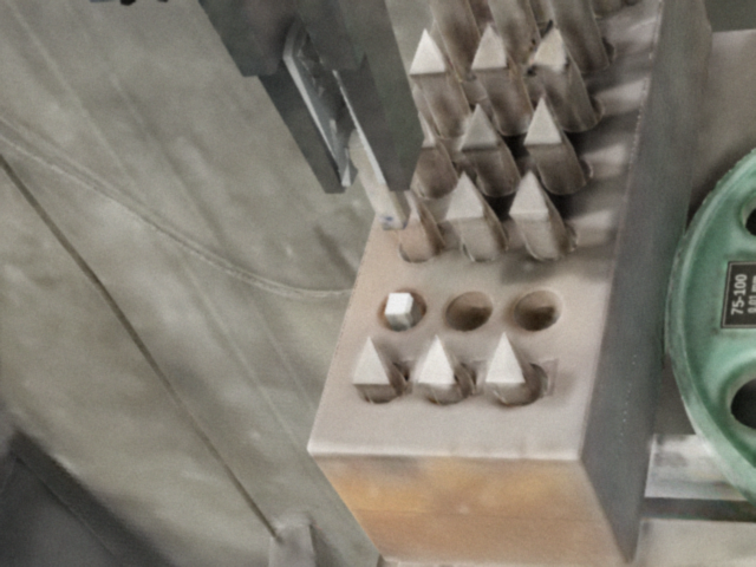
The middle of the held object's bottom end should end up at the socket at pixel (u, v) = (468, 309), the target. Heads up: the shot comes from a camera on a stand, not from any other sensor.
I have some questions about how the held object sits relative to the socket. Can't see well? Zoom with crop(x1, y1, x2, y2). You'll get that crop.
crop(290, 190, 520, 420)
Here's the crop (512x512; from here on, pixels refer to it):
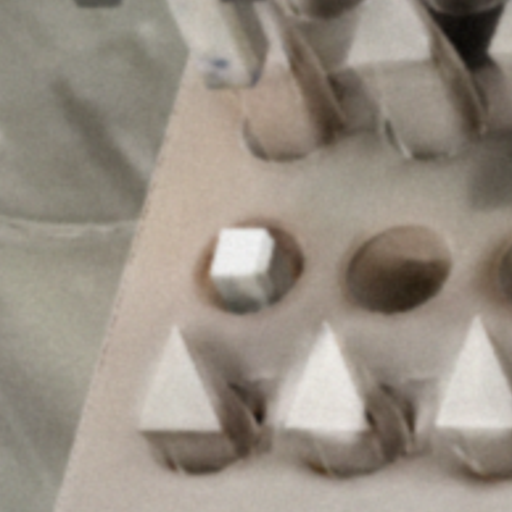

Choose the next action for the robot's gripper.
Shift the held object 5.5 mm to the right and 8.8 mm toward the viewer. Then push it straight in.
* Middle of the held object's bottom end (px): [241, 66]
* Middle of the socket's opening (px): [397, 265]
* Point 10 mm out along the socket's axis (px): [370, 209]
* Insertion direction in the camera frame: [0.32, 0.60, 0.74]
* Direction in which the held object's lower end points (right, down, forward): [0.30, 0.63, 0.72]
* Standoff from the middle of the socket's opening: 28.6 mm
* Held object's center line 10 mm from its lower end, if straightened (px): [209, 4]
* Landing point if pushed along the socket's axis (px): [324, 232]
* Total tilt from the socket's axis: 3°
